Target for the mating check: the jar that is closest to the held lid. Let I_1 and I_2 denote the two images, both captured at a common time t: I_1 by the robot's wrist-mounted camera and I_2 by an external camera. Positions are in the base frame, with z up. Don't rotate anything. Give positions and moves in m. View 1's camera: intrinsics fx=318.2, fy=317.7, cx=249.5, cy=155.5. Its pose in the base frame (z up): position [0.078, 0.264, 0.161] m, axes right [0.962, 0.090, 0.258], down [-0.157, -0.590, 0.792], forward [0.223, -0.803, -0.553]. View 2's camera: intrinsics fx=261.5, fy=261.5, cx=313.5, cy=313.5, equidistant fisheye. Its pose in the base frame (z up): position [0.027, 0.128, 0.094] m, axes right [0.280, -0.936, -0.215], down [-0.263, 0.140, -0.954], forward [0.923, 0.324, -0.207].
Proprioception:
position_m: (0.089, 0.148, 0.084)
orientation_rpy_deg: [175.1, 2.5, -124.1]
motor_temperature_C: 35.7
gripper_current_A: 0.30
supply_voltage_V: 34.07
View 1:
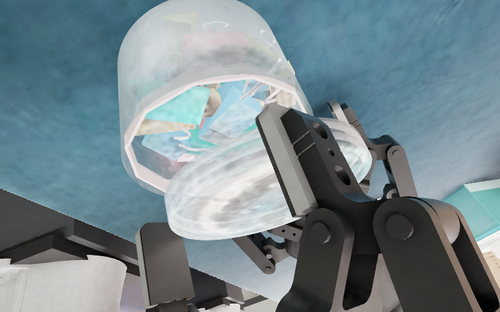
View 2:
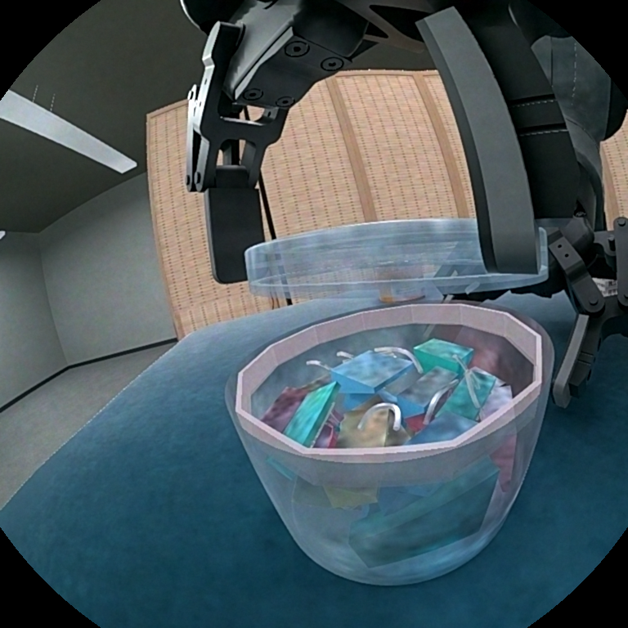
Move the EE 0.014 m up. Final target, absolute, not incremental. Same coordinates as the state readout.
(0.089, 0.148, 0.098)

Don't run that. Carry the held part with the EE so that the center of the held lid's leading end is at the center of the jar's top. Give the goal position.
(0.071, 0.155, 0.065)

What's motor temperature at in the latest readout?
35.7 C
